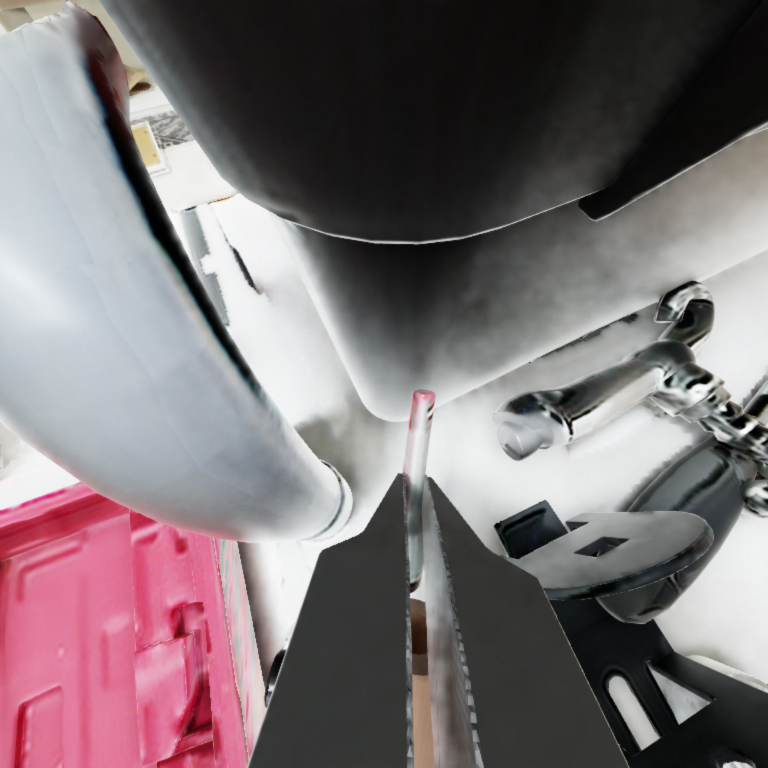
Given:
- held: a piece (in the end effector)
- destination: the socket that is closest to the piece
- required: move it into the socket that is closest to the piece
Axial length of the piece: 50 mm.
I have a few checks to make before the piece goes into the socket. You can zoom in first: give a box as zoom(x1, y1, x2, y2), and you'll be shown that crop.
zoom(260, 440, 520, 700)
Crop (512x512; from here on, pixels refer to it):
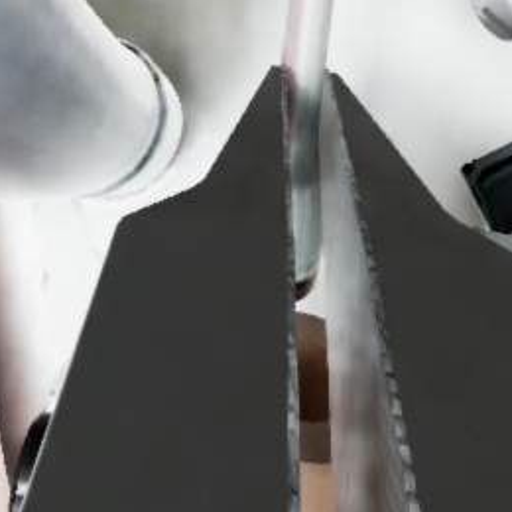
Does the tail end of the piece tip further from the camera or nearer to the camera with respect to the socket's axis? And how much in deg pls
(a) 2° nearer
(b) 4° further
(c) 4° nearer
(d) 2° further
c
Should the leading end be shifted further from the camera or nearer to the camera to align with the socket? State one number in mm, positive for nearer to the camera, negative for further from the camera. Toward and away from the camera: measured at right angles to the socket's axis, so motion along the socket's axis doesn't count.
9.8
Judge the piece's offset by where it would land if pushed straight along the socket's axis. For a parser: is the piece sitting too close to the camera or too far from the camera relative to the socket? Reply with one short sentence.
It is too far from the camera.
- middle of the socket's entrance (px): (301, 376)
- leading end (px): (280, 277)
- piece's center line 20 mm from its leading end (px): (299, 136)
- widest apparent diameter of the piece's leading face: 74 px
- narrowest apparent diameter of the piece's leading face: 55 px
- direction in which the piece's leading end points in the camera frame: [-0.11, 0.99, 0.13]
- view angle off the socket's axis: 48°
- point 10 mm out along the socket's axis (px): (312, 293)
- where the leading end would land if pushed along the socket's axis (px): (276, 304)
